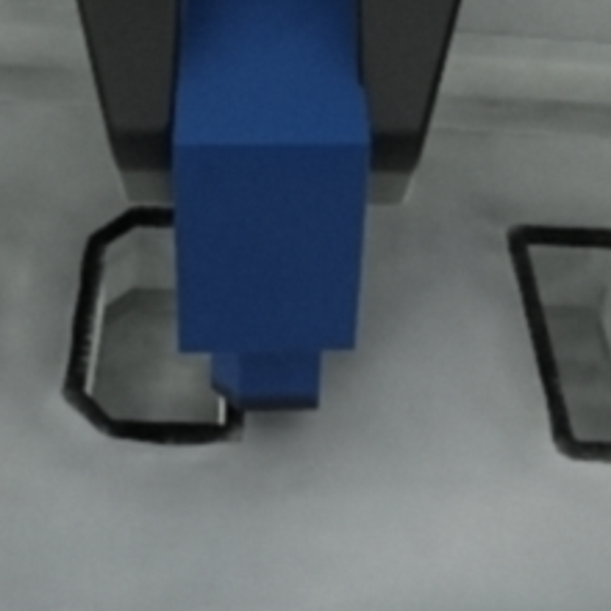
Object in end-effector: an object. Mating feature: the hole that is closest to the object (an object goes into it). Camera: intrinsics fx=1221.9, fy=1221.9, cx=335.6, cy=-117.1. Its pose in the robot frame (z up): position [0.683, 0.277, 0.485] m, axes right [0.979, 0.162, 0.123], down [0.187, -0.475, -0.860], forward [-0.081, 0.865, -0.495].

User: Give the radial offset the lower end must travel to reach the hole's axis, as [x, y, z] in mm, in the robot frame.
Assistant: [-8.6, 2.9, 0.0]

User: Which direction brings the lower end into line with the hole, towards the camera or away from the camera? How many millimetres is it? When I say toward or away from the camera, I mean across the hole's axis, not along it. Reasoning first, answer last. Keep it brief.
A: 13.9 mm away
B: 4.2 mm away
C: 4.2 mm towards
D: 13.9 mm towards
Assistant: Lower end at x=263, y=318, hole at x=162, y=313
Gap along the axis ≈ 5.4 mm
Pushed straight in, it lands at x=256, y=364
Its miss has a component of 43.6 px towards the camera
Scale that way ≈ 10.27 px/mm
Offset = 43.6 / 10.27 = 4.2 mm
Final answer: B

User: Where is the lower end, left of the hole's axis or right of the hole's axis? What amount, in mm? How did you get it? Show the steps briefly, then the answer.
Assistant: Lower end at x=263, y=318, hole at x=162, y=313
Gap along the axis ≈ 5.4 mm
Pushed straight in, it lands at x=256, y=364
Its miss has a component of 99.1 px right
Scale that way ≈ 12.45 px/mm
Offset = 99.1 / 12.45 = 8.0 mm
Final answer: Right, 8.0 mm

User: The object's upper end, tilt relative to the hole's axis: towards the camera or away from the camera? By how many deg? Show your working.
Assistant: If it were straight, the object would be seen about 40° from end-on
It's seen about 41° from end-on
Its upper end leans 41 - 40 = 1° away from the camera, so its lower end points towards the camera
Final answer: Away, 1°

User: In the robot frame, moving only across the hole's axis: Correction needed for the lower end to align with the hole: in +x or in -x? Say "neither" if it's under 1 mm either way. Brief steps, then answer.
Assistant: Move right ≈ -8.0 mm, along [0.99, 0.17, 0.00]
Move away from the camera ≈ 4.2 mm, along [-0.17, 0.99, 0.00]
x: -8.0 × 0.99 + 4.2 × -0.17 = -8.6 mm
Final answer: -x

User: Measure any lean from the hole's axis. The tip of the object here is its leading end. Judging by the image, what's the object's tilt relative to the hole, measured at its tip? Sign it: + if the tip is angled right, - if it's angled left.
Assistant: 5°

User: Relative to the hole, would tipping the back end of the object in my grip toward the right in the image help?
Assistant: Yes

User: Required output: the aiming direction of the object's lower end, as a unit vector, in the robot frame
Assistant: [0.08, 0.00, -1.00]

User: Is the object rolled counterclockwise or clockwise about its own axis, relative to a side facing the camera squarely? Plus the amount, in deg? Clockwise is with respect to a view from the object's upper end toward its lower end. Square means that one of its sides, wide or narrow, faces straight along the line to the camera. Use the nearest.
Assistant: Counterclockwise, 2°

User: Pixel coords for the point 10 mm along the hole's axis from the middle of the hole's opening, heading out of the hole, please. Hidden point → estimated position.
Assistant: x=169, y=224
